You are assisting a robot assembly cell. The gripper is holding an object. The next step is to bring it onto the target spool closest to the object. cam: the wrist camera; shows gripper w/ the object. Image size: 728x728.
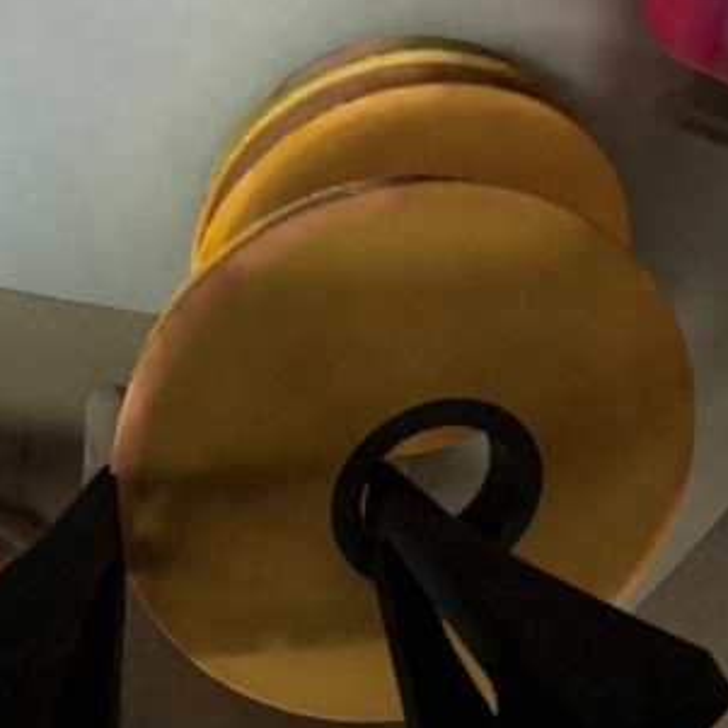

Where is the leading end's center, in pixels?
(418, 467)

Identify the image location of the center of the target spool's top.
(427, 304)

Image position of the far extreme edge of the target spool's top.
(474, 439)

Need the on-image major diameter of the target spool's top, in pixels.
451

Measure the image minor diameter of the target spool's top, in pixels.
355

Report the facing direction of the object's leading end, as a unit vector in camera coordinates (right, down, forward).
[-0.23, -0.09, 0.97]

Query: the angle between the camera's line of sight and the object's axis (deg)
32

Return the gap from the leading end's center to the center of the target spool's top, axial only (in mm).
49

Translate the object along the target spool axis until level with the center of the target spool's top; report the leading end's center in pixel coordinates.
(370, 324)

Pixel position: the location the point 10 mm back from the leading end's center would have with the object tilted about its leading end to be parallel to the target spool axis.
(431, 504)

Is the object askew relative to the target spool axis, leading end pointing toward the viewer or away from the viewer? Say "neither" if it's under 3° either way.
Away

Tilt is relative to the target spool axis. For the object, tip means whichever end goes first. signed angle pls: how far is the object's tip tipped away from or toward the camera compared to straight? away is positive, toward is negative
+21°

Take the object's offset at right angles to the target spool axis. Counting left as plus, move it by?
-16 mm

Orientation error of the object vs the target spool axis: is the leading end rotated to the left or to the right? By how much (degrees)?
10° left

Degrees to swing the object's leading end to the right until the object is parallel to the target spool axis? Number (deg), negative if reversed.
10
